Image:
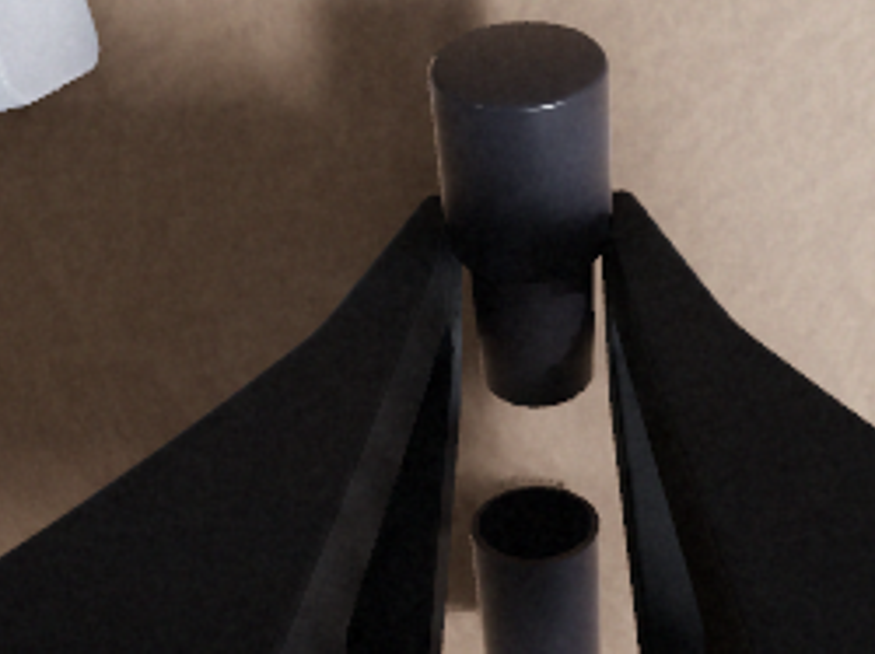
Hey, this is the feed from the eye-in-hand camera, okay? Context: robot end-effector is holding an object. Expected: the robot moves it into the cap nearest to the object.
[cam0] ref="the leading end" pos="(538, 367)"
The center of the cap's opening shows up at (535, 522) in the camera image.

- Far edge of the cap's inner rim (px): (533, 489)
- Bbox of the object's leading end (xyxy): [481, 328, 595, 408]
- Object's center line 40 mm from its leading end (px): (520, 90)
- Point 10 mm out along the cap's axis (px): (532, 470)
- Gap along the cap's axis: 30.4 mm
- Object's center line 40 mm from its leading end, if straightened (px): (523, 54)
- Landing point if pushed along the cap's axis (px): (546, 543)

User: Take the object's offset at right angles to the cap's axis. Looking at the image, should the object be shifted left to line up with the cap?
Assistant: Yes

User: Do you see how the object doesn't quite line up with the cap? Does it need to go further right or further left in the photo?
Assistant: It needs to go further left.

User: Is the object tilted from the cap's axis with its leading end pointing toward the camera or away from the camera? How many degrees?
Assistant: Away, 14 degrees

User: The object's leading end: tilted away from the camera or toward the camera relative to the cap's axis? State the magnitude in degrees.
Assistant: Away, 14 degrees

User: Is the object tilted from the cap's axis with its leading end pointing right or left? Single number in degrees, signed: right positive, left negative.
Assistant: +1

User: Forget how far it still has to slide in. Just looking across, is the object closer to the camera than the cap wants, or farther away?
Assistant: closer

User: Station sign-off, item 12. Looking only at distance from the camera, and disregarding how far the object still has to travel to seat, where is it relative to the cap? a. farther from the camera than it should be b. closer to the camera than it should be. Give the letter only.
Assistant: b
